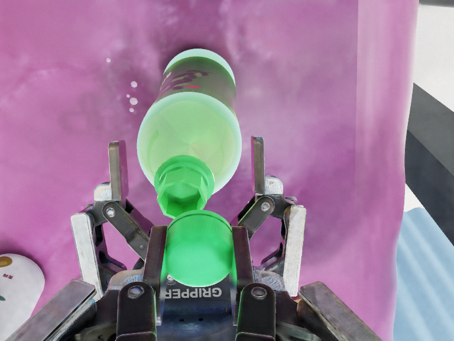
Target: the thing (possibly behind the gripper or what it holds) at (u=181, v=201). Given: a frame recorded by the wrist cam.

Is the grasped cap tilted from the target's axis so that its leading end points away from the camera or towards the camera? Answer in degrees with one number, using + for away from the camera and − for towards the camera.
-1
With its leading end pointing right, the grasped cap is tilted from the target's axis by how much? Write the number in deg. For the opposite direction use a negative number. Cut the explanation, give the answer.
0
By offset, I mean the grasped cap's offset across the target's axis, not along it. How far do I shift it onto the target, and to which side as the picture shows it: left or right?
10.1 mm to the left
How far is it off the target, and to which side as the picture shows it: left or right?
10.1 mm to the right
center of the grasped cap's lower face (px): x=199, y=237
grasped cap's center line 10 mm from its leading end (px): x=198, y=252
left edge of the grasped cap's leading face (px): x=165, y=234
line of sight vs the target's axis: 32 deg
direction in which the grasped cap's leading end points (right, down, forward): [-0.02, -0.49, 0.87]
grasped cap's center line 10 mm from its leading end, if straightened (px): x=198, y=252
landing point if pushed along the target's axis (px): x=202, y=202
